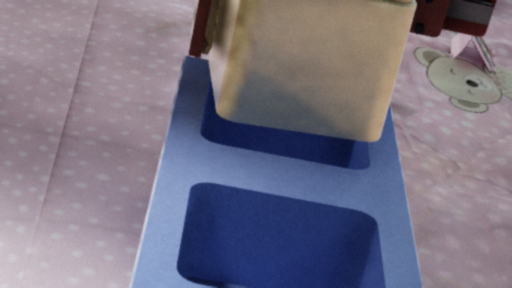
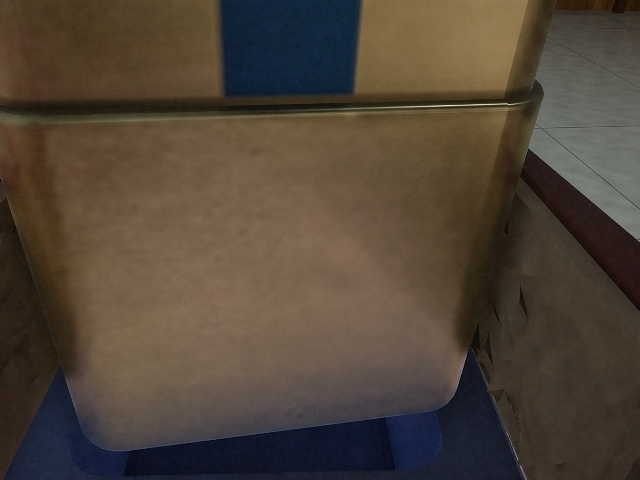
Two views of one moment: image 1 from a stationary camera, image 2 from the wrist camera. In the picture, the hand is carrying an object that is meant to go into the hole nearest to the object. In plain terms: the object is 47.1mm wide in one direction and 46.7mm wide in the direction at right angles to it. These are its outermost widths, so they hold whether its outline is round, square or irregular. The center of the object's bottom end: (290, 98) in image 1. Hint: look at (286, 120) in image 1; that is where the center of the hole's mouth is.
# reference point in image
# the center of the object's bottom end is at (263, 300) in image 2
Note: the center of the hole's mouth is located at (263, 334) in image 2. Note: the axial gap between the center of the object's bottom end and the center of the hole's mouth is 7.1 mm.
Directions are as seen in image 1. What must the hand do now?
Roll the object 7.1° clockwise, as seen from its back end. Then slide it straight in.

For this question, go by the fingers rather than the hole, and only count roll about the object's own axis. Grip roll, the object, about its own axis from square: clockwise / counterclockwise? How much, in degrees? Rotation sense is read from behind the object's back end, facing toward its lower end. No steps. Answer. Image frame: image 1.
8.1° counterclockwise
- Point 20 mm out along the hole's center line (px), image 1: (300, 58)
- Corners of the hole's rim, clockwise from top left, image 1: (210, 73), (362, 103), (371, 173), (198, 140)
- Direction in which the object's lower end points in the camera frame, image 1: [-0.20, 0.89, 0.41]
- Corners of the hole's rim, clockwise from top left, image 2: (136, 244), (389, 247), (451, 468), (54, 477)
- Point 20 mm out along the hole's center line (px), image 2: (263, 229)
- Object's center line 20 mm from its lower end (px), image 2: (262, 186)
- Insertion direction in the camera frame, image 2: [-0.06, 0.82, 0.57]
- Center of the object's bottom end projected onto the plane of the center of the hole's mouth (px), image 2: (263, 334)
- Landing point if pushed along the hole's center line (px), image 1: (286, 120)

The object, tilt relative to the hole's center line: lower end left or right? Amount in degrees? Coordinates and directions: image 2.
0.6° right
